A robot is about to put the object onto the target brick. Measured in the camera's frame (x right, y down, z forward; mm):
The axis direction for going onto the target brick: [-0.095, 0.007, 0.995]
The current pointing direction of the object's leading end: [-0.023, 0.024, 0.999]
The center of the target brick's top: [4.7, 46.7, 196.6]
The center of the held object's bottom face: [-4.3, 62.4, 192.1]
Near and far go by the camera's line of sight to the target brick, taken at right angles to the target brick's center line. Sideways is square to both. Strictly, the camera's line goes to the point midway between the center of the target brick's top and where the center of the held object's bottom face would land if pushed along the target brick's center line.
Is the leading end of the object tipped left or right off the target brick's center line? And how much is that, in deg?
right, 4°

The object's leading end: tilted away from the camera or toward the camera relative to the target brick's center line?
away

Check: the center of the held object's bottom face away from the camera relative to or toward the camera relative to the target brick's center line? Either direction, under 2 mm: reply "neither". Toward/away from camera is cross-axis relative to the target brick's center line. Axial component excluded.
away

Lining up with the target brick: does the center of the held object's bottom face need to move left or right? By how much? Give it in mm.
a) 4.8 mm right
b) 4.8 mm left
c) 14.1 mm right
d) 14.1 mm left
c
